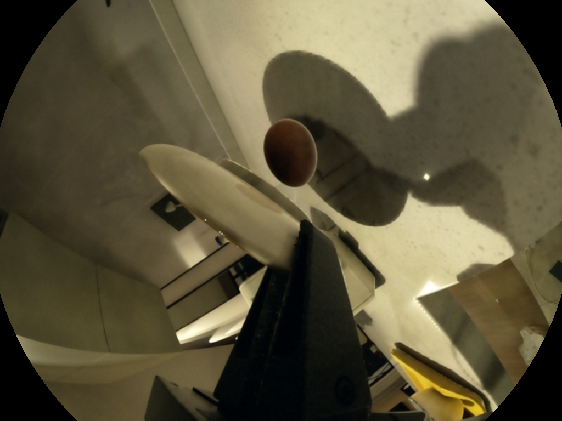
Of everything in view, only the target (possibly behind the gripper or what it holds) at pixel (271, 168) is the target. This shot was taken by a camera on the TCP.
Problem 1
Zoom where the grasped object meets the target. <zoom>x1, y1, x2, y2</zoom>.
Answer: <zoom>160, 130, 330, 300</zoom>
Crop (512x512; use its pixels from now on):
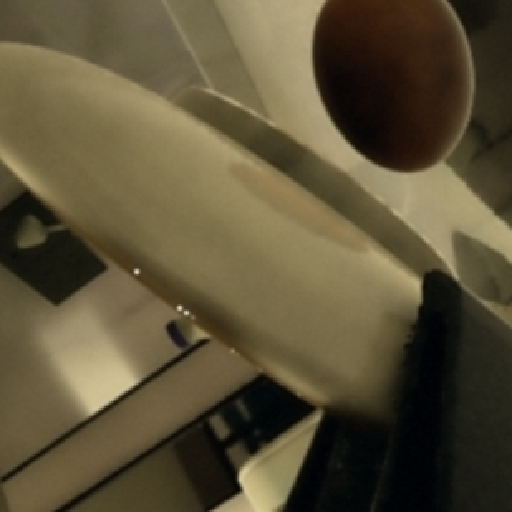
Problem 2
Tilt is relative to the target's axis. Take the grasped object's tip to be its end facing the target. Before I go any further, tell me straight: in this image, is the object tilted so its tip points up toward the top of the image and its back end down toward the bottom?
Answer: Yes
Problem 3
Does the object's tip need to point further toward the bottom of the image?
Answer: Yes
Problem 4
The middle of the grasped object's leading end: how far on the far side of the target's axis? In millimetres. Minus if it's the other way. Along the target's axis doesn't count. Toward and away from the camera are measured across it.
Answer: -1.7
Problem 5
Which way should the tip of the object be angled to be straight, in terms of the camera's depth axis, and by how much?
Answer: Toward the camera, 2°
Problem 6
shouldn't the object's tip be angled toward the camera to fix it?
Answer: yes
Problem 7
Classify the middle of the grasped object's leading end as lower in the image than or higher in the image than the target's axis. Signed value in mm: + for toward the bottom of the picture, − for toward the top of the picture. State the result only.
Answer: 14.8
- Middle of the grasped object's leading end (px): (321, 193)
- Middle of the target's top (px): (336, 115)
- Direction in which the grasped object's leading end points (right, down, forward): [0.58, -0.81, 0.12]
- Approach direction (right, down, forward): [0.82, -0.56, 0.14]
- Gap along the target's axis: 14.8 mm
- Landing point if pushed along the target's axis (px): (368, 162)
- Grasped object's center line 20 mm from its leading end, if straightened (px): (256, 236)
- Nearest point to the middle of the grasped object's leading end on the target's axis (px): (289, 145)
